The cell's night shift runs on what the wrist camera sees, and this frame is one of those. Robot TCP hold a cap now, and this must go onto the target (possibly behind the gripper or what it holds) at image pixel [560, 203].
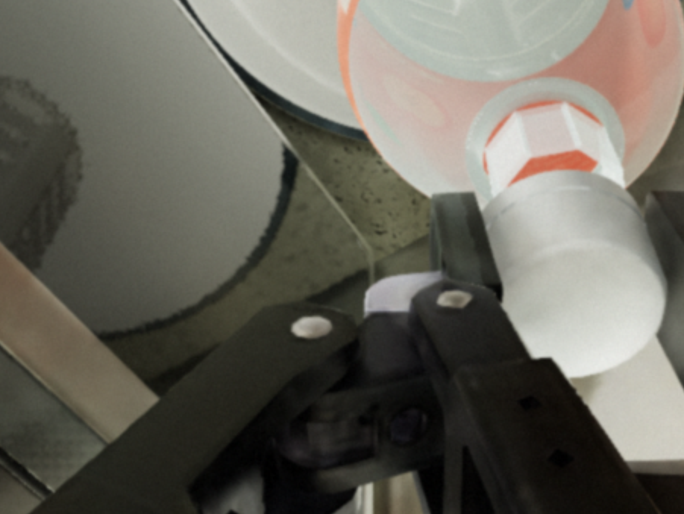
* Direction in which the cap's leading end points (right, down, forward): [-0.07, -0.58, 0.81]
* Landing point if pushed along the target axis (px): (549, 214)
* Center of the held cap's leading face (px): (556, 240)
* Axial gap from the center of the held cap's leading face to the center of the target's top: 8.6 mm

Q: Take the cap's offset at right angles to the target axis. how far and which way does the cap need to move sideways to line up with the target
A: 2.5 mm right

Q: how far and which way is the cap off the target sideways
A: 2.5 mm left
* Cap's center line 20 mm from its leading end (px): (577, 316)

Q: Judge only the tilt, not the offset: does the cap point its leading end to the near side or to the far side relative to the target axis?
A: Near side

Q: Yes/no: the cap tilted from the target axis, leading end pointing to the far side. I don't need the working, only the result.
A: No
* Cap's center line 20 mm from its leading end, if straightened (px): (575, 308)

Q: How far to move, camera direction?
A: 1.7 mm toward the camera.

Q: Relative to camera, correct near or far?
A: Near
